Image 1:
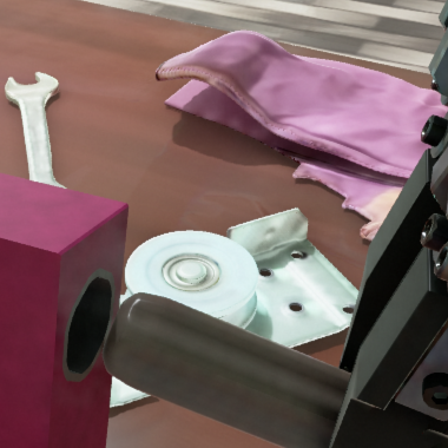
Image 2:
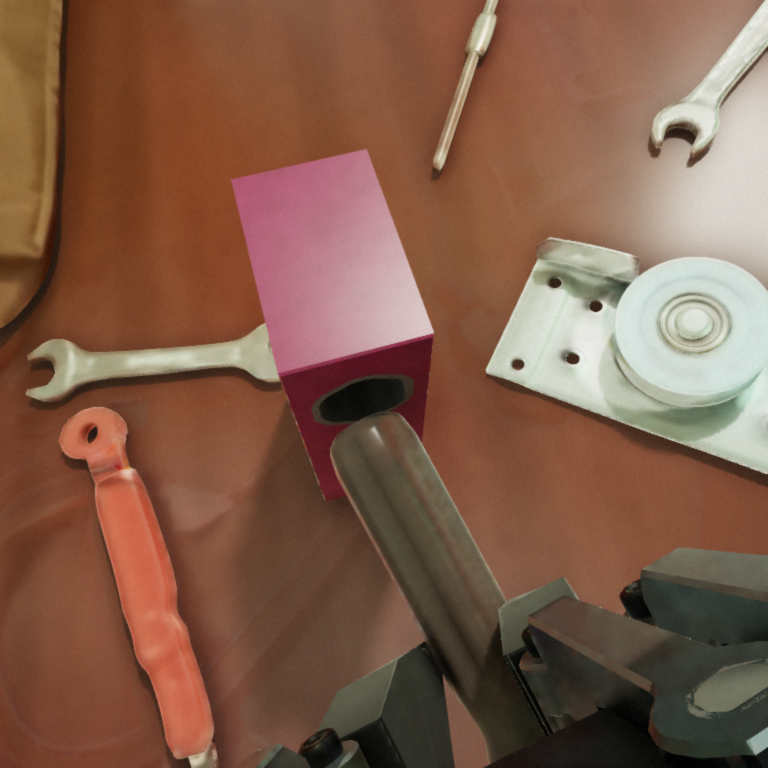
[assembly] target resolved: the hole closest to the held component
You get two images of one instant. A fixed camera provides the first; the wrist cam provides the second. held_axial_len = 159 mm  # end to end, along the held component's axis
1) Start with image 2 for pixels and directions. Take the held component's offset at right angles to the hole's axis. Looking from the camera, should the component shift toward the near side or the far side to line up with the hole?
Far side

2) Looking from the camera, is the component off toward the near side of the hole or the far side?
Near side

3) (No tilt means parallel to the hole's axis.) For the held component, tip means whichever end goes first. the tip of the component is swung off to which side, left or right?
left

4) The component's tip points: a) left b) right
a

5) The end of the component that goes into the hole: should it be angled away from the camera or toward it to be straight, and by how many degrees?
Away from the camera, 15°

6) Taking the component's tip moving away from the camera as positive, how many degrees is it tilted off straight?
-15°
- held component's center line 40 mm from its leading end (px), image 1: [290, 399]
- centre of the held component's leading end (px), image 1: [111, 327]
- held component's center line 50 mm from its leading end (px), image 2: [468, 626]
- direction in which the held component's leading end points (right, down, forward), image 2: [-0.48, -0.87, 0.15]
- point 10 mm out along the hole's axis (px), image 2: [375, 439]
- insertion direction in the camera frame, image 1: [-0.91, -0.21, 0.34]
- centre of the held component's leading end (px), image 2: [358, 423]
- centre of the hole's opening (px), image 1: [90, 325]
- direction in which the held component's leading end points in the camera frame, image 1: [-0.93, -0.37, 0.05]
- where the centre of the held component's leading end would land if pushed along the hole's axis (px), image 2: [351, 399]
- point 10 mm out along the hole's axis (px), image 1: [132, 338]
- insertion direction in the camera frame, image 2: [-0.27, -0.87, 0.41]
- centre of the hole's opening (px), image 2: [363, 401]
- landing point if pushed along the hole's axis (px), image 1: [85, 319]

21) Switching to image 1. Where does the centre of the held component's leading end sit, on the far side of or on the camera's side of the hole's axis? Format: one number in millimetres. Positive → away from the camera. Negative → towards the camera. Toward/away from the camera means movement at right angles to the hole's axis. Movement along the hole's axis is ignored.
-4

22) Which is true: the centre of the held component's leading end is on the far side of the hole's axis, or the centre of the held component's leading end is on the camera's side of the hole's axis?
camera's side
